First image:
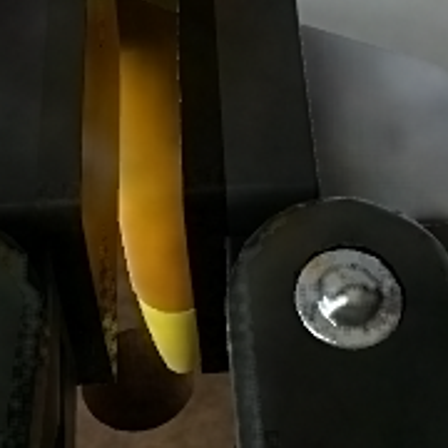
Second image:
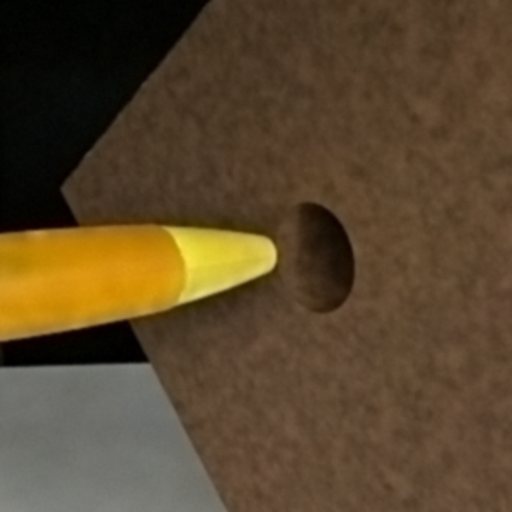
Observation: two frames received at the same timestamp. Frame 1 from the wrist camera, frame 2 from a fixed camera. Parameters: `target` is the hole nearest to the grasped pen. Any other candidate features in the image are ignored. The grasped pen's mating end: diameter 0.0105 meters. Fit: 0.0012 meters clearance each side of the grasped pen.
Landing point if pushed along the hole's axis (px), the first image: (184, 371)
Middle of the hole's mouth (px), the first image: (138, 377)

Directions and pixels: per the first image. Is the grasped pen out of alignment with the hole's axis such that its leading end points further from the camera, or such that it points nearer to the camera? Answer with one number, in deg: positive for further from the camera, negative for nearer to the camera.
+4

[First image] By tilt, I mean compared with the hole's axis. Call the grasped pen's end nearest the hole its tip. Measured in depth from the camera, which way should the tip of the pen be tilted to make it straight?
Toward the camera
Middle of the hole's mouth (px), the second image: (314, 258)
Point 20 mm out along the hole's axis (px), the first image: (121, 260)
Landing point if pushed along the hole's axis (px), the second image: (282, 250)
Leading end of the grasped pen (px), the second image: (265, 254)

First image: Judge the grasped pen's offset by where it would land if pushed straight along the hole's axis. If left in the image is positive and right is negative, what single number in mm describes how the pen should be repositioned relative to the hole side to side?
+5 mm

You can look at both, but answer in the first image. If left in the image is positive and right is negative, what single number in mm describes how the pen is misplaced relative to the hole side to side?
-5 mm
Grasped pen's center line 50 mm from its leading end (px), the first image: (156, 38)
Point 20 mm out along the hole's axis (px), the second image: (179, 290)
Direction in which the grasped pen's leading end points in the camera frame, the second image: [0.66, -0.18, 0.73]

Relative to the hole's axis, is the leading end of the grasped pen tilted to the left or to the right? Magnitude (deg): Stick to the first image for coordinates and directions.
Left, 1°
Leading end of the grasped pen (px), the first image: (183, 356)
